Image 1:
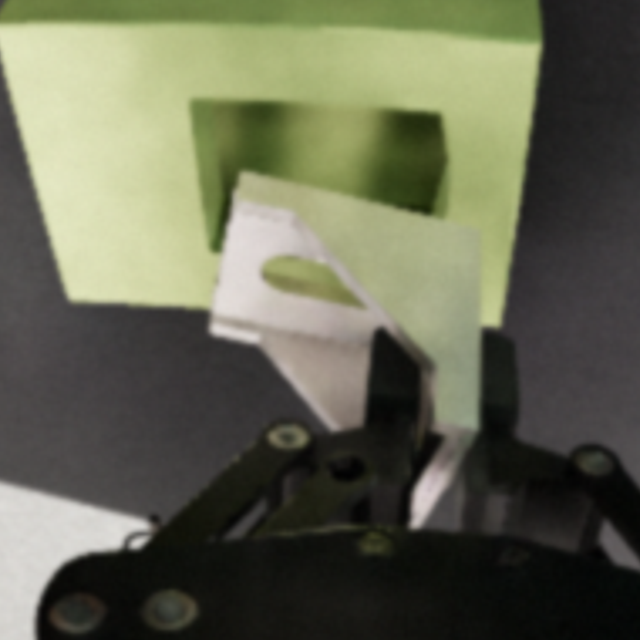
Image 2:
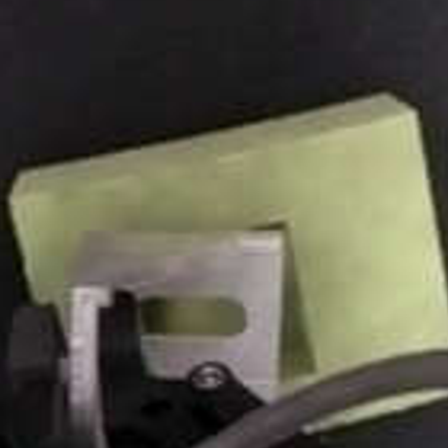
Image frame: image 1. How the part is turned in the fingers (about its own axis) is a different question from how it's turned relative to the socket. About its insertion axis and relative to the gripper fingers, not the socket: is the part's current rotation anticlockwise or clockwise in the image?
clockwise
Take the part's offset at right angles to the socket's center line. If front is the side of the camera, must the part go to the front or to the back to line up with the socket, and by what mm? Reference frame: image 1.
To the front, 6.9 mm.
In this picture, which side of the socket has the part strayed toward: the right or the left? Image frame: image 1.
It has strayed toward the right.
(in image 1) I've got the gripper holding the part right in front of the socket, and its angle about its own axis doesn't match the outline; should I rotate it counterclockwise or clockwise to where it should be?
Rotate it 13° counterclockwise.
